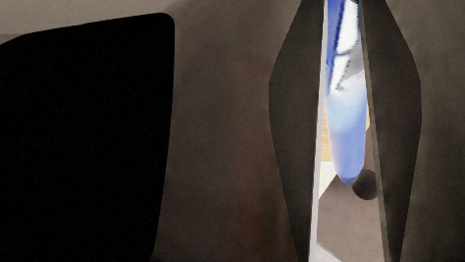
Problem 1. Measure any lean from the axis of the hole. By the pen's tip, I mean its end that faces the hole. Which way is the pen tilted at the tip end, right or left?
Right
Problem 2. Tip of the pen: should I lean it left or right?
Left.
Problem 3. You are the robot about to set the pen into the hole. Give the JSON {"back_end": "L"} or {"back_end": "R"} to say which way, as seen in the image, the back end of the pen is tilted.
{"back_end": "L"}
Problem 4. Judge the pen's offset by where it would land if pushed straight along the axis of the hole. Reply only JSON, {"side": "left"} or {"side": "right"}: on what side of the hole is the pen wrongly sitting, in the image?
{"side": "left"}
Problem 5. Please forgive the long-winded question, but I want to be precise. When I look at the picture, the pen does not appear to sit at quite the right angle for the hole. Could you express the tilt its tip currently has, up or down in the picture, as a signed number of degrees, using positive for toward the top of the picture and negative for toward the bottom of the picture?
+2°
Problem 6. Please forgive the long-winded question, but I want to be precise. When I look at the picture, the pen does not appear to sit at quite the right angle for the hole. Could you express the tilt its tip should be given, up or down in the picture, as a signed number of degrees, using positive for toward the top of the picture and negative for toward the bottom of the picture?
-2°
